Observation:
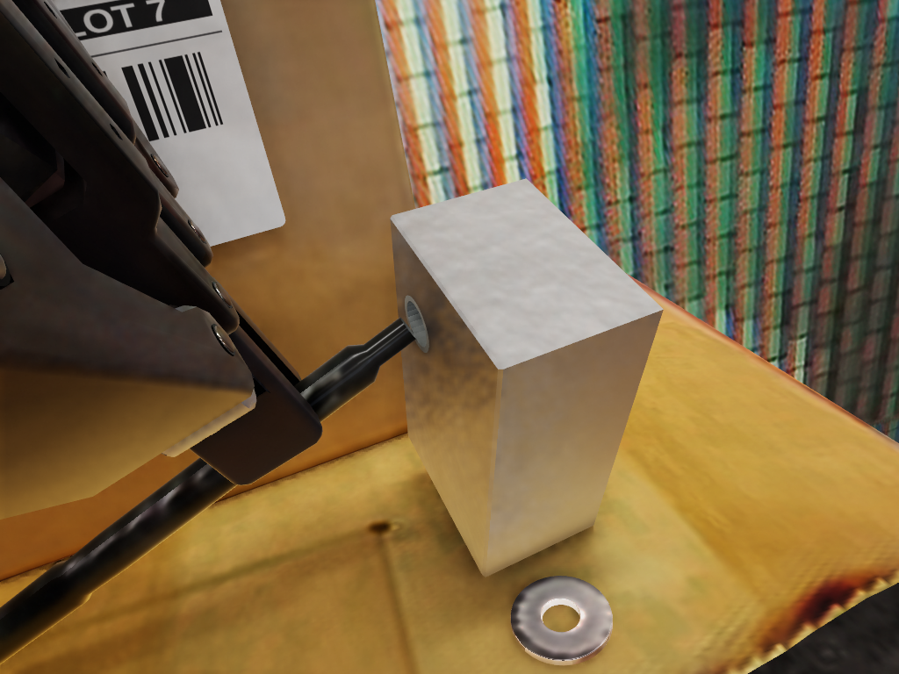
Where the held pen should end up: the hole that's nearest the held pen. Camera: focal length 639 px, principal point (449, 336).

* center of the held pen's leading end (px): (408, 327)
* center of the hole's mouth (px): (416, 324)
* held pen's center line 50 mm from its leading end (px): (229, 463)
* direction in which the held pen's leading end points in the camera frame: [0.80, -0.60, -0.04]
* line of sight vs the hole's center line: 75°
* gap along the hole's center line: 2.0 mm
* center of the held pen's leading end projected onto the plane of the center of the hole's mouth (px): (416, 325)
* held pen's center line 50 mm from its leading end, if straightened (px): (173, 406)
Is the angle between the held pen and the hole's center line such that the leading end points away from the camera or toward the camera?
toward
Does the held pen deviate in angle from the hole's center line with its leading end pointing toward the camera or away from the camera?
toward
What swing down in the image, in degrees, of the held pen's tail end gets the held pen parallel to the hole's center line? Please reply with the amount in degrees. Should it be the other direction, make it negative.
-19
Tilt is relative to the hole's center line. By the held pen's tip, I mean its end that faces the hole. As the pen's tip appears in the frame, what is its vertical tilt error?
Tip tilted up
